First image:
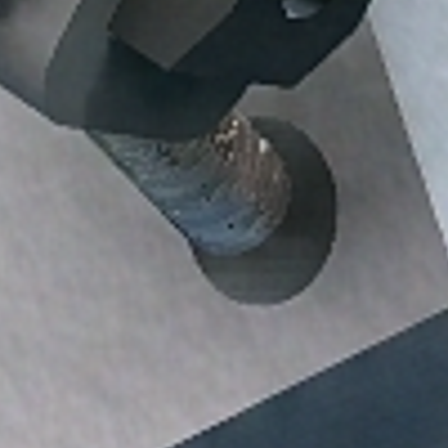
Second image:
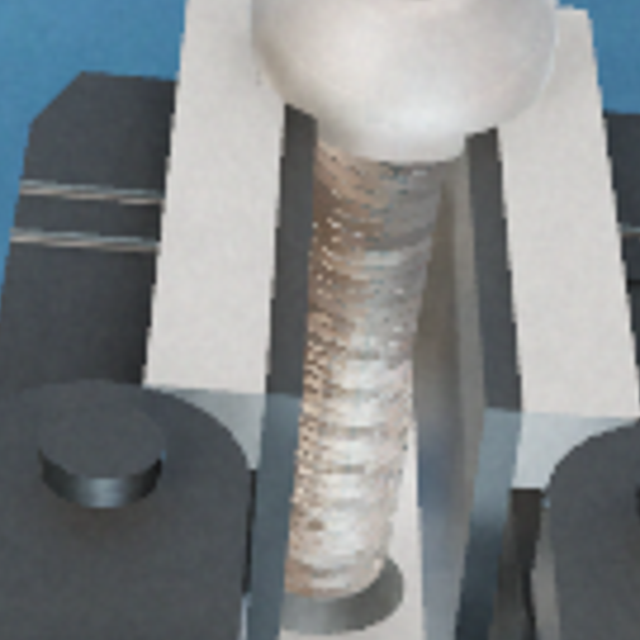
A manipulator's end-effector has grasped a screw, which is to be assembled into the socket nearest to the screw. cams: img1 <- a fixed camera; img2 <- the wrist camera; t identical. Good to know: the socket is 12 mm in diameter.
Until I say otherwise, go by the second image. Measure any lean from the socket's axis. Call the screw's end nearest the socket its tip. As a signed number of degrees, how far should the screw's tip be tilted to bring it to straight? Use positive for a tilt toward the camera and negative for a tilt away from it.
+25°
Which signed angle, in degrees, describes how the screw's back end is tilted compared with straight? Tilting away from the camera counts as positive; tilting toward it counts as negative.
-25°
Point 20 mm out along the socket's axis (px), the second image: (348, 288)
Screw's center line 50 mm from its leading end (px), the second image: (404, 14)
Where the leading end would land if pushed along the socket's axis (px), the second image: (317, 580)
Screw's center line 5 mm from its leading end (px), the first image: (209, 172)
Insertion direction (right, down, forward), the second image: [-0.12, 0.84, 0.54]
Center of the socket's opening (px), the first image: (260, 211)
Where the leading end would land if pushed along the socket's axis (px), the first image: (255, 202)
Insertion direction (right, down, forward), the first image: [0.57, 0.02, 0.82]
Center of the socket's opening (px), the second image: (306, 576)
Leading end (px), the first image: (236, 201)
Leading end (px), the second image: (321, 553)
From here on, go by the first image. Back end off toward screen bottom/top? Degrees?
Toward screen top, 21°
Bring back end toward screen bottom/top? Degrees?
Toward screen bottom, 21°
